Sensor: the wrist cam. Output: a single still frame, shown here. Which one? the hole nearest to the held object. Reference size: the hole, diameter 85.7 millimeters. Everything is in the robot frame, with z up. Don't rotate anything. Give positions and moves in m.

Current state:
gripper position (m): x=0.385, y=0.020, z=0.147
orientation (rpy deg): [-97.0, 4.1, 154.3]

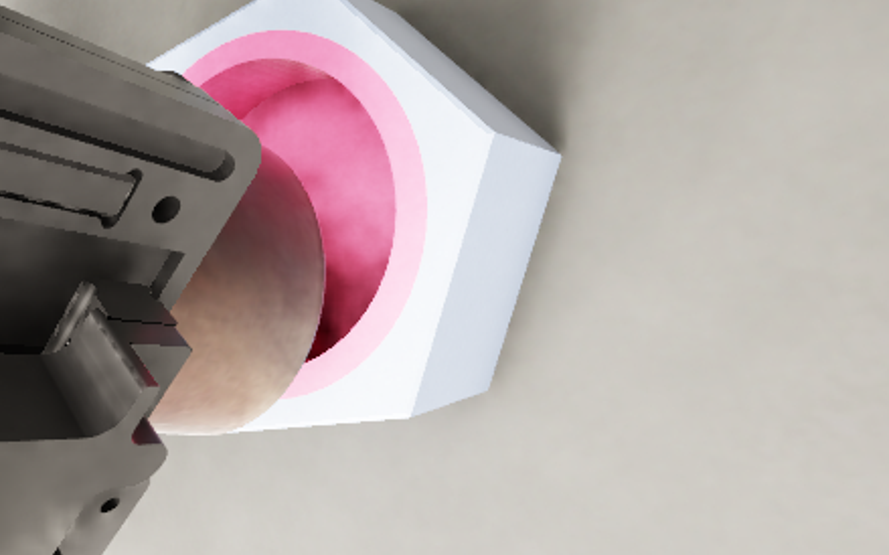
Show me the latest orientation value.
[-97.0, 4.1, 154.3]

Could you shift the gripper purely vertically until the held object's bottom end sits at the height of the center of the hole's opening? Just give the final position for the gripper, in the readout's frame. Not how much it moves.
x=0.385, y=0.020, z=0.138
